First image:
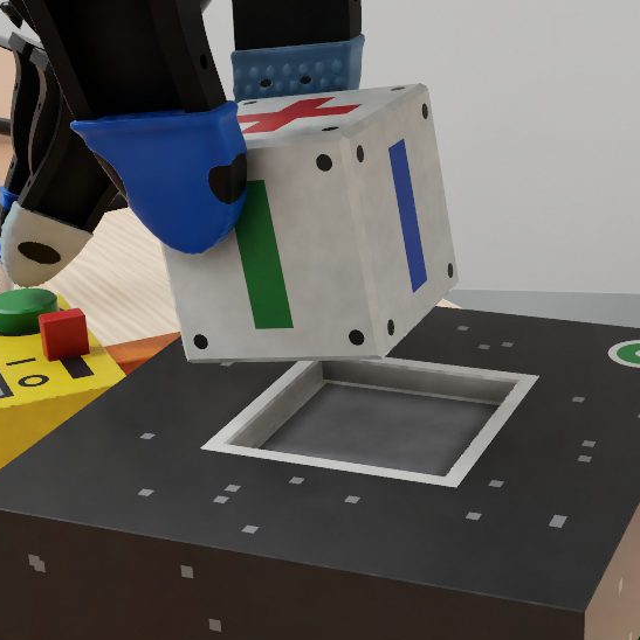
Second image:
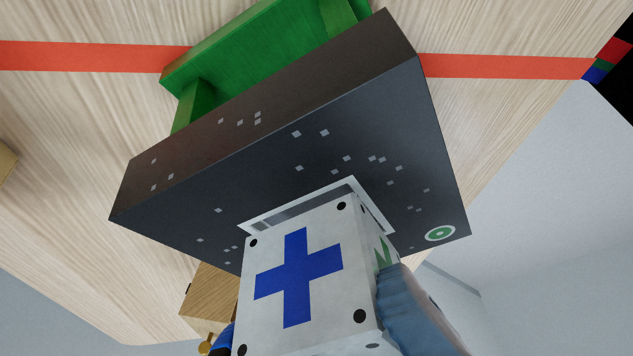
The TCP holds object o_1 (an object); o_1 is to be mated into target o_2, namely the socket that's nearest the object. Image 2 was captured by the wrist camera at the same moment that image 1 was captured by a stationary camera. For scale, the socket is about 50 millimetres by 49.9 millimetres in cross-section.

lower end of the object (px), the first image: [327, 324]
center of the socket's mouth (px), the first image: [377, 410]
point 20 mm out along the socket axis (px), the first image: [373, 327]
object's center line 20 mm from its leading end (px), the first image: [311, 239]
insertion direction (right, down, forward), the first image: [0.03, 0.92, 0.40]
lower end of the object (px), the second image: [325, 244]
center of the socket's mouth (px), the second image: [322, 228]
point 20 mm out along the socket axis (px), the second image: [328, 267]
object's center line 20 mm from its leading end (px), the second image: [330, 290]
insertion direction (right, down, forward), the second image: [-0.13, -0.76, 0.64]
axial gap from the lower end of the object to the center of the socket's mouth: 16.7 mm
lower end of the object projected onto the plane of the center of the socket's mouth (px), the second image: [320, 211]
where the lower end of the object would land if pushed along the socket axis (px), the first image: [331, 391]
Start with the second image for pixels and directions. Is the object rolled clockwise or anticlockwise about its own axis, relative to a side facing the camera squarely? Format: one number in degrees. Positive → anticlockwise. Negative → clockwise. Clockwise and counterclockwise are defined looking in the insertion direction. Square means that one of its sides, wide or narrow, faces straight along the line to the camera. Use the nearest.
25
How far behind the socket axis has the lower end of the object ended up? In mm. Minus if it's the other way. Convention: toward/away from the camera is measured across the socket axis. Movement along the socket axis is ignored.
-15.5
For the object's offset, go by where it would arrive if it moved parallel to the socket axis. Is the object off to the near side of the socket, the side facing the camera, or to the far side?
near
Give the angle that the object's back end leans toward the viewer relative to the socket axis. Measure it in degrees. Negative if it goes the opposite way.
8
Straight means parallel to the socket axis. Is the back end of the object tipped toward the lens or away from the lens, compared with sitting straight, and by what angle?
Toward the lens, 8°
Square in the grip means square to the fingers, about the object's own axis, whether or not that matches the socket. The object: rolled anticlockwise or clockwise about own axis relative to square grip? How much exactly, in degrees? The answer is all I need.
1 degree clockwise
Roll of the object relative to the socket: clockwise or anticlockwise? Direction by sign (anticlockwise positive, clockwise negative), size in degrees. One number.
0
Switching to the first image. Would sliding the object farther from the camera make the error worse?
Yes
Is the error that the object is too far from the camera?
Yes
